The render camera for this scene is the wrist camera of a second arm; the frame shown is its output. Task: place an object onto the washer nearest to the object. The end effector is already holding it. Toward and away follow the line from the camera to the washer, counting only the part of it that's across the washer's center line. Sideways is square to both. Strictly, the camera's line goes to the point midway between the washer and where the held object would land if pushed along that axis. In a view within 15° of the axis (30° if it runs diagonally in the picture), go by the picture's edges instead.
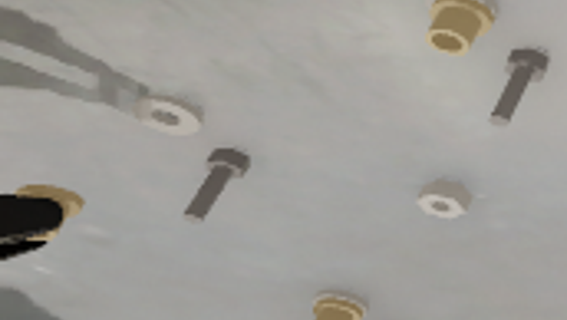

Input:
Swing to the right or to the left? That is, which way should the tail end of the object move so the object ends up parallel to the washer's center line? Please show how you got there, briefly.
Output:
Leading end at [50, 197]
10 mm back along its center line: [29, 235]
If it were straight, that would be at [22, 234]
The difference has a component of 6.0 px to the right
At about 4.97 px/mm, that's 6.0 / 4.97 = 1.2 mm
Its tail end leans asin(1.2 / 10) = 7° that way, so its leading end points to the left
Answer: Left
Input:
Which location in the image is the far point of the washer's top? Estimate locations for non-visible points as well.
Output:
[156, 130]
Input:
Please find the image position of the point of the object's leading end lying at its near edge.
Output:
[58, 186]
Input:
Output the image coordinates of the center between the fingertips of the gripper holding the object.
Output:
[67, 221]
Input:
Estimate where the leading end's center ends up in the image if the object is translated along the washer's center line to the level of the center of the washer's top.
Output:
[117, 109]
